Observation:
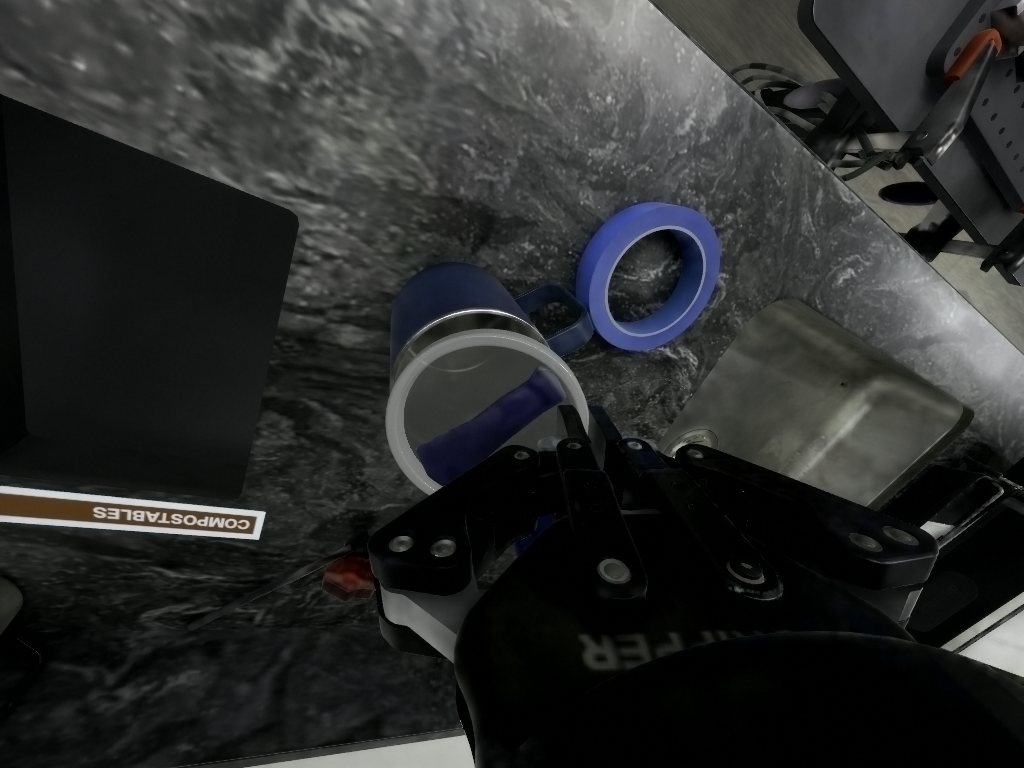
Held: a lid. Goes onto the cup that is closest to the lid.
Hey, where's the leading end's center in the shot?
(488, 423)
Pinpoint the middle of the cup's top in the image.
(477, 389)
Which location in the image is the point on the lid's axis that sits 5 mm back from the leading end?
(488, 429)
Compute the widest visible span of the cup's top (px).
170 px
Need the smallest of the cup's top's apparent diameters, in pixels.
142 px
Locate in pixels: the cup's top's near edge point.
(451, 313)
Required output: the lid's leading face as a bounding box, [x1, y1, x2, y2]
[390, 328, 585, 501]
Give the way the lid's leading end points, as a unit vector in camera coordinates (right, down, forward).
[-0.01, -0.39, 0.92]
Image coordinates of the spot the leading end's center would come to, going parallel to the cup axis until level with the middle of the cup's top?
(477, 391)
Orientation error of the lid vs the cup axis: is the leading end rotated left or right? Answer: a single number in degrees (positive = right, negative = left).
11
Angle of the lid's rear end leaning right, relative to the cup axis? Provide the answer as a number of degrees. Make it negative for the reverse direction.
-11
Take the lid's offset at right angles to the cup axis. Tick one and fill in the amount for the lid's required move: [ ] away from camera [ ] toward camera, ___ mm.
Toward camera, 1.2 mm
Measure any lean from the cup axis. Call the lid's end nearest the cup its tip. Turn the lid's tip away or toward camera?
toward
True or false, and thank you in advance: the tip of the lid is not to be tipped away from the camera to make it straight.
True
